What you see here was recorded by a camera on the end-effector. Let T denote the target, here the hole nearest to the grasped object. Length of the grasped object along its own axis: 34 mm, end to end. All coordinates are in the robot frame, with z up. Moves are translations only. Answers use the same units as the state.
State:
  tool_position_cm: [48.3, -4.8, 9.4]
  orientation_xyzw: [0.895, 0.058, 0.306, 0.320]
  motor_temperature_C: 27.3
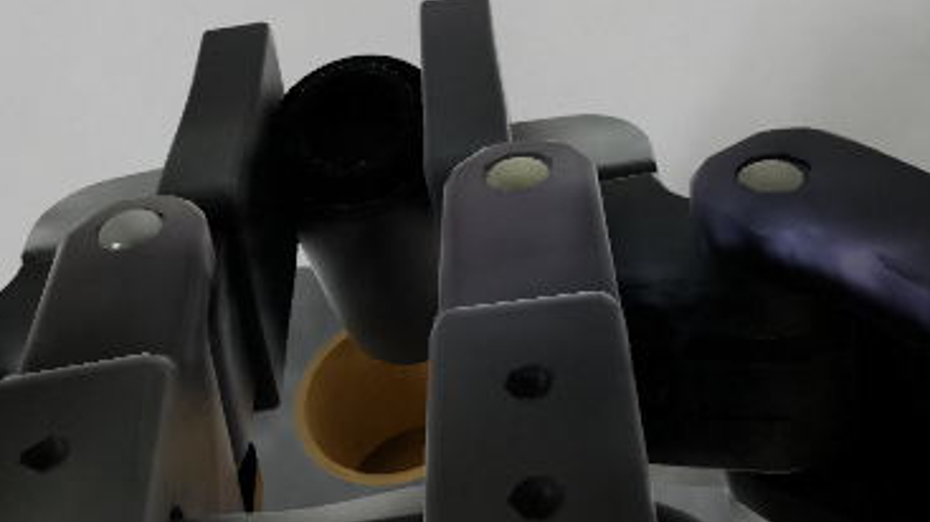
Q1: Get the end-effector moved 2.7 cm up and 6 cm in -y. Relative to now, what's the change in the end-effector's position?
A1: [0.0, -6.0, 2.7]
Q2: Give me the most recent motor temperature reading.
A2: 27.3 C
